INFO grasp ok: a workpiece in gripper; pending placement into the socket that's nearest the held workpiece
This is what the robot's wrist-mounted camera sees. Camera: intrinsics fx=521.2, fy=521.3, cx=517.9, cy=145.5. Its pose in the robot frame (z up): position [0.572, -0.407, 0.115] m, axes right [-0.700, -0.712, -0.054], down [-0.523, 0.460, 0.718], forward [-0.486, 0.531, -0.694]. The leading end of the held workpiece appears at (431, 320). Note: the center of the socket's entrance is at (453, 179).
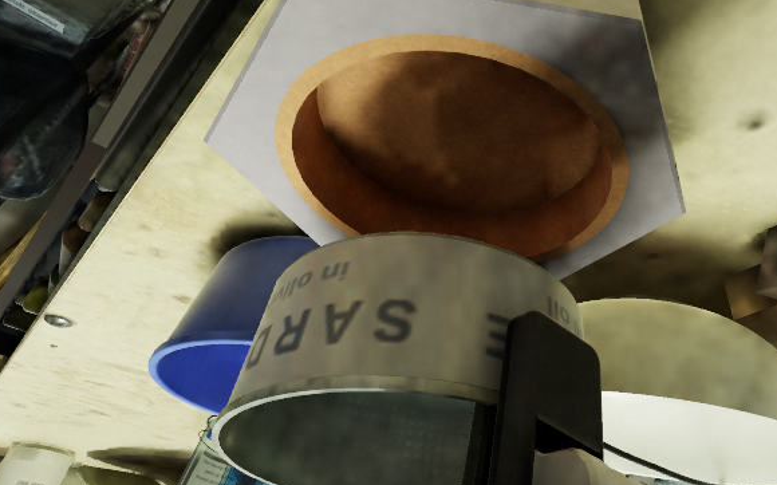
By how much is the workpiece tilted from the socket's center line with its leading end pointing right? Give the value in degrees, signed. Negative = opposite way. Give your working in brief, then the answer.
Leading end at (431, 320)
30 mm back along its center line: (413, 440)
If it were straight, that would be at (409, 442)
The difference has a component of 2.9 px right
At about 4.35 px/mm, that's 2.9 / 4.35 = 0.7 mm
Its back end leans asin(0.7 / 30) = 1° that way, so its leading end points left
Final answer: -1
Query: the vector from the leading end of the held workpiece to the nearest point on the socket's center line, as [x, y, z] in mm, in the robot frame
[17.4, -24.1, 0.0]
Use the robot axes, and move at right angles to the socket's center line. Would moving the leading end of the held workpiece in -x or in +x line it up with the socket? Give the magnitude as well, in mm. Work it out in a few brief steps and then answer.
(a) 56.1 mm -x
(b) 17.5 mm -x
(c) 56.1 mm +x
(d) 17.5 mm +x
Move right ≈ -1.0 mm, along [-0.83, -0.56, 0.00]
Move away from the camera ≈ -29.7 mm, along [-0.56, 0.83, 0.00]
x: -1.0 × -0.83 + -29.7 × -0.56 = 17.5 mm
Final answer: d
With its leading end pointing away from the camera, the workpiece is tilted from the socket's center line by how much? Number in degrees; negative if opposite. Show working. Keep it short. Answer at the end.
If it were straight, the workpiece would be seen about 65° from end-on
It's seen about 62° from end-on
Its back end leans 65 - 62 = 3° toward the camera, so its leading end points away from the camera
Final answer: 3
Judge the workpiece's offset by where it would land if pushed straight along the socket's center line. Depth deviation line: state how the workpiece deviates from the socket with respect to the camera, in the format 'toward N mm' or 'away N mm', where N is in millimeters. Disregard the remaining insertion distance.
away 29.7 mm
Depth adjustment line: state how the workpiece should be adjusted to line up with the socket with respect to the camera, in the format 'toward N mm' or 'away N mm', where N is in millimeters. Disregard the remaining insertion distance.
toward 29.7 mm
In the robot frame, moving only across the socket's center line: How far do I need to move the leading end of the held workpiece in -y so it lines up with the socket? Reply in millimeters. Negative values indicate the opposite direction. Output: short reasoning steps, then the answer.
Move right ≈ -1.0 mm, along [-0.83, -0.56, 0.00]
Move away from the camera ≈ -29.7 mm, along [-0.56, 0.83, 0.00]
y: -1.0 × -0.56 + -29.7 × 0.83 = -24.1 mm
Final answer: 24.1
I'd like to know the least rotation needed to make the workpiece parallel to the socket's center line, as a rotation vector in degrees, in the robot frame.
[-3, -1, 0]
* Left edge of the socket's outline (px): (292, 152)
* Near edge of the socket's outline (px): (475, 54)
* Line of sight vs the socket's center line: 51 deg
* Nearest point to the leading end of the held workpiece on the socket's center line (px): (437, 264)
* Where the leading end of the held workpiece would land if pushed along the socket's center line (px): (445, 240)
